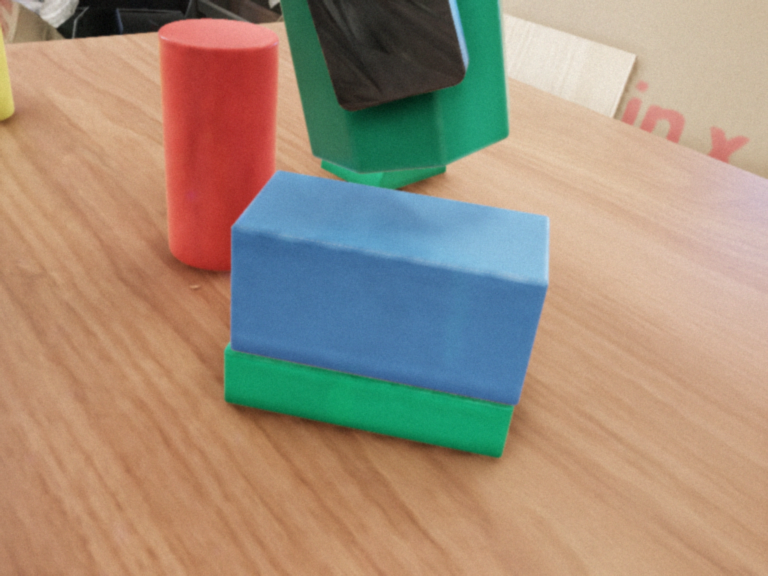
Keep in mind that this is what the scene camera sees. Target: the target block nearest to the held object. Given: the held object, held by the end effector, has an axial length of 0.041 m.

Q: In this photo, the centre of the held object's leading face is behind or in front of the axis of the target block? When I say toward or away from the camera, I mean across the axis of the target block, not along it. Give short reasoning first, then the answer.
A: Bottom at [413, 133], target block at [399, 219]
Gap along the axis ≈ 15.4 mm
Pushed straight on, it lands at [404, 205]
Its miss has a component of 14.8 px away from the viewer
Scale that way ≈ 2.16 px/mm
Offset = 14.8 / 2.16 = 6.9 mm
Answer: Behind
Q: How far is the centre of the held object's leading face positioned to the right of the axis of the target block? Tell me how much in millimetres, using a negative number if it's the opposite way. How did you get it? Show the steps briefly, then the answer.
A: Bottom at [413, 133], target block at [399, 219]
Gap along the axis ≈ 15.4 mm
Pushed straight on, it lands at [404, 205]
Its miss has a component of 3.8 px to the right
Scale that way ≈ 4.98 px/mm
Offset = 3.8 / 4.98 = 0.8 mm
Answer: +0.8
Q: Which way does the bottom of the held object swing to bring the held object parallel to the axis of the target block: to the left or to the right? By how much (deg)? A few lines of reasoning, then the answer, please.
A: Bottom at [413, 133]
10 mm back along its center line: [406, 83]
If it were straight, that would be at [419, 83]
The difference has a component of 13.1 px to the left
At about 5.32 px/mm, that's 13.1 / 5.32 = 2.5 mm
Its top leans asin(2.5 / 10) = 14° that way, so its bottom points to the right
Answer: 14° left
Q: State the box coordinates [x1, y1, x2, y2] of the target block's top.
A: [227, 167, 551, 283]
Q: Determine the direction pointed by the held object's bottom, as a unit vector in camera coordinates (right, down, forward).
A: [0.15, 0.85, 0.50]
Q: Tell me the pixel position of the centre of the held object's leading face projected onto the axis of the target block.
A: [407, 145]
